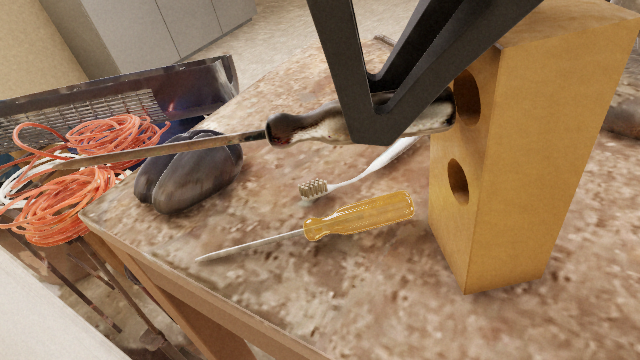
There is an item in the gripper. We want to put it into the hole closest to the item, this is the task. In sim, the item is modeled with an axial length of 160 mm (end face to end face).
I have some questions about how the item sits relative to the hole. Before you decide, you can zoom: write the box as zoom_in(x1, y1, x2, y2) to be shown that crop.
zoom_in(270, 0, 500, 230)
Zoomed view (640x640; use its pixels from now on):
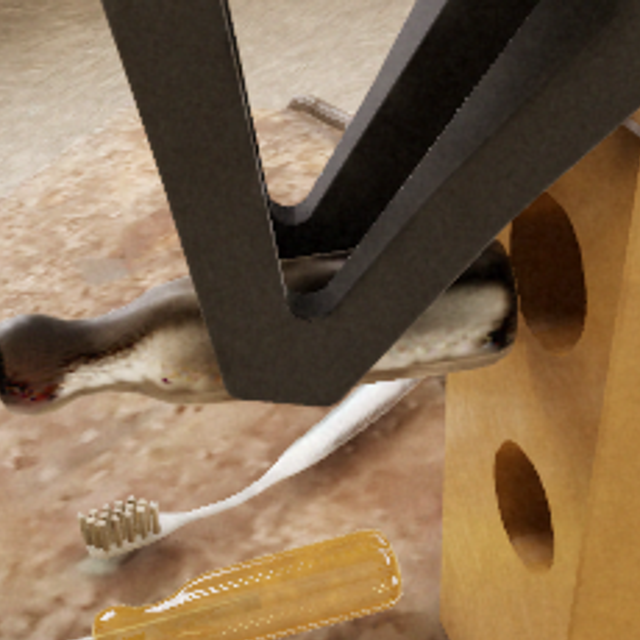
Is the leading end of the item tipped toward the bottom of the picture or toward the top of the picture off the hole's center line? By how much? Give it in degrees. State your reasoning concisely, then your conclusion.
Leading end at x=512, y=296
50 mm back along its center line: x=133, y=352
If it were straight, that would be at x=136, y=382
The difference has a component of 29.7 px toward the top of the picture
At about 7.58 px/mm, that's 29.7 / 7.58 = 3.9 mm
Its tail end leans asin(3.9 / 50) = 4° that way, so its leading end points toward the bottom of the picture
Answer: Down, 4 deg
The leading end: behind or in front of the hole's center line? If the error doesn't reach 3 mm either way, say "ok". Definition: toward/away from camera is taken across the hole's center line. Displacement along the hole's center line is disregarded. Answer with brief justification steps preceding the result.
Leading end at x=512, y=296, hole at x=545, y=274
Gap along the axis ≈ 2.3 mm
Pushed straight in, it lands at x=529, y=292
Its miss has a component of 18.8 px away from the viewer
Scale that way ≈ 3.25 px/mm
Offset = 18.8 / 3.25 = 5.8 mm
Answer: Behind
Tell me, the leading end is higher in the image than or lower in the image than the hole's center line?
Lower
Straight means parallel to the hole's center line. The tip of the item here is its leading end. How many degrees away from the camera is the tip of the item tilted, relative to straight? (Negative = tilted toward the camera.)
-6°
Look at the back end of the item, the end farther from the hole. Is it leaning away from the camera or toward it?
Away
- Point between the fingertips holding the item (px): x=273, y=356
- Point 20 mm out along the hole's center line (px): x=387, y=310
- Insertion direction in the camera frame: [0.97, -0.22, -0.01]
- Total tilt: 8 deg
